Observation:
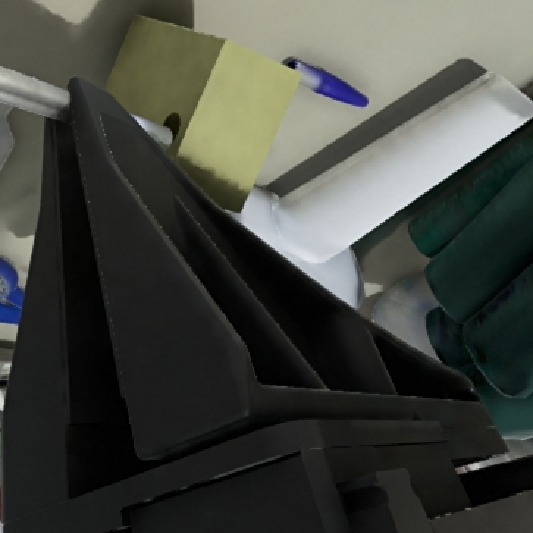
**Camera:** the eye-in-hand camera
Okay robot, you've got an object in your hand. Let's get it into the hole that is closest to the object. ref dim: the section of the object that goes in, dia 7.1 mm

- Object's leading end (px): (162, 138)
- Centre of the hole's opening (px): (170, 129)
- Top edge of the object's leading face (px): (166, 126)
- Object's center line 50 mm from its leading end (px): (12, 88)
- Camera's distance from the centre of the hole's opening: 15.6 cm
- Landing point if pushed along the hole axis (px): (170, 141)

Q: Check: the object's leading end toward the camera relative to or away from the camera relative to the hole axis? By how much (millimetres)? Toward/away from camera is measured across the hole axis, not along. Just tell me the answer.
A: Toward, 2.7 mm

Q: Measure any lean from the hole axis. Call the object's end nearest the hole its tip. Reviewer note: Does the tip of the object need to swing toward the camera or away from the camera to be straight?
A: The tip needs to swing 20° toward the camera.

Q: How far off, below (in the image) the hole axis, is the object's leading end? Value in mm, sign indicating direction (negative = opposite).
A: 3.3
